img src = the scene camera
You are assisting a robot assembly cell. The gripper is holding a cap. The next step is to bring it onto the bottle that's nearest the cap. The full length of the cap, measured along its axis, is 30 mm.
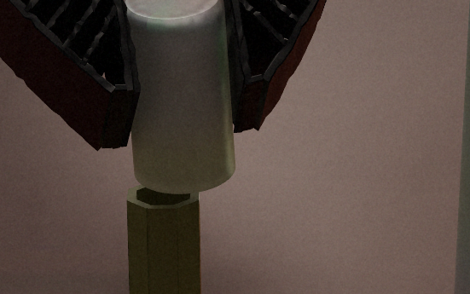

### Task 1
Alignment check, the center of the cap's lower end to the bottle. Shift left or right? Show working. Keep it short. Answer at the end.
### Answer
Bottom at (184, 169), bottle at (163, 194)
Gap along the axis ≈ 4.2 mm
Pushed straight on, it lands at (185, 193)
Its miss has a component of 21.8 px right
Scale that way ≈ 6.26 px/mm
Offset = 21.8 / 6.26 = 3.5 mm
Answer: Left

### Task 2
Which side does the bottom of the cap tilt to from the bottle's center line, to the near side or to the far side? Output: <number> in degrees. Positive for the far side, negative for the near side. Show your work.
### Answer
If it were straight, the cap would be seen about 68° from end-on
It's seen about 61° from end-on
Its back end leans 68 - 61 = 7° to the near side, so its bottom points to the far side
Answer: 7

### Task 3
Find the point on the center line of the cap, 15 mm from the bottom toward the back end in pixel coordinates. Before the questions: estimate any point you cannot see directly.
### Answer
(178, 85)

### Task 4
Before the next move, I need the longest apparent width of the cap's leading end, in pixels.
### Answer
101

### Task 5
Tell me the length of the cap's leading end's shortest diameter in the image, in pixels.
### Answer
48

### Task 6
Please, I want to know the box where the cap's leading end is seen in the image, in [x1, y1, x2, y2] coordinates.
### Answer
[134, 144, 235, 194]

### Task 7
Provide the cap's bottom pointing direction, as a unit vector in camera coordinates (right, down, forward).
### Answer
[0.08, 0.86, 0.51]

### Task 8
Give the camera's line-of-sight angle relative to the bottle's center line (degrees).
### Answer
67

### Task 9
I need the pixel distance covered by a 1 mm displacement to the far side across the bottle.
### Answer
2.4

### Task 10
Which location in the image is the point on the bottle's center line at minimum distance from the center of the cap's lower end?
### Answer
(162, 170)
